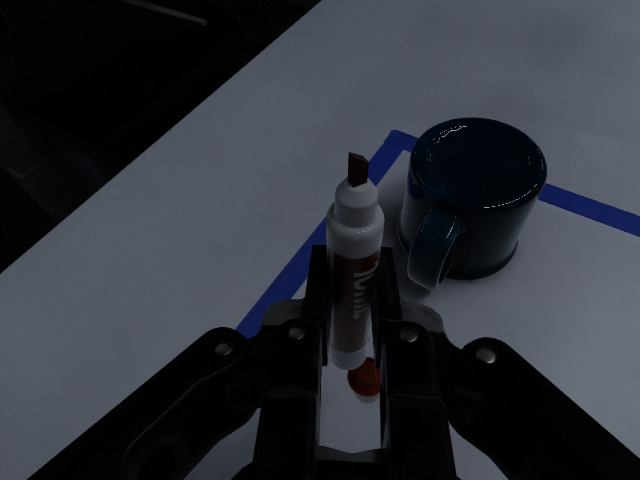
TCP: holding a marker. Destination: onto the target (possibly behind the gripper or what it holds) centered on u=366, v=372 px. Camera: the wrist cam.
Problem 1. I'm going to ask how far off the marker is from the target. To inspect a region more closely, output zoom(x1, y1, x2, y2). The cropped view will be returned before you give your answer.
zoom(300, 300, 420, 420)
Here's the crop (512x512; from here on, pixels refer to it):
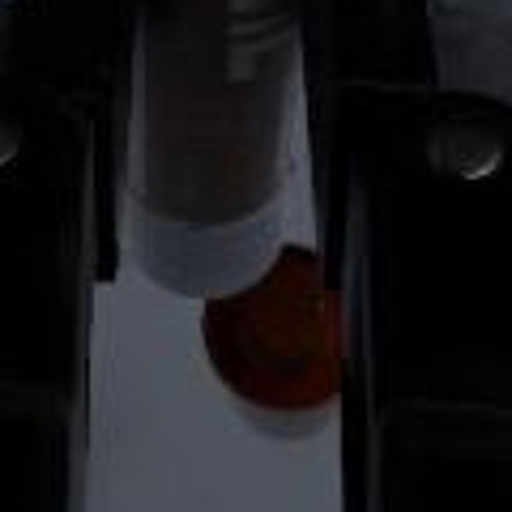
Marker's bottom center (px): (202, 220)
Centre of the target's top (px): (285, 309)
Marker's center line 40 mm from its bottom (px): (213, 25)
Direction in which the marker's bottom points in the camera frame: [0.02, 0.65, 0.76]
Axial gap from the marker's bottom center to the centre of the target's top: 11 mm
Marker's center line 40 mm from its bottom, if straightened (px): (183, 64)
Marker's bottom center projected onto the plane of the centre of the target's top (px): (206, 253)

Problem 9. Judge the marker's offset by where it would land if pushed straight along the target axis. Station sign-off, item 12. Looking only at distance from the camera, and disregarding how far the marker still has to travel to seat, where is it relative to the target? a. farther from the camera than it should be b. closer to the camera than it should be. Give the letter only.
a

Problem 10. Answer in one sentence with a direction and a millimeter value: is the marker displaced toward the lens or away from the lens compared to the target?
It is displaced 7 mm away from the lens.

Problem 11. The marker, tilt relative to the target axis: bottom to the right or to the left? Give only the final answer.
Left

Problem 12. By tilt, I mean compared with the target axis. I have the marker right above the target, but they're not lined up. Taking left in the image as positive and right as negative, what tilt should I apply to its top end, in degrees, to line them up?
4.2°

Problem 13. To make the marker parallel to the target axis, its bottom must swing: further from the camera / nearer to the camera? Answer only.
Further

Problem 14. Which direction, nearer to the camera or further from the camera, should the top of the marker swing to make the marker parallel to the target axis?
Nearer
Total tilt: 6.9°
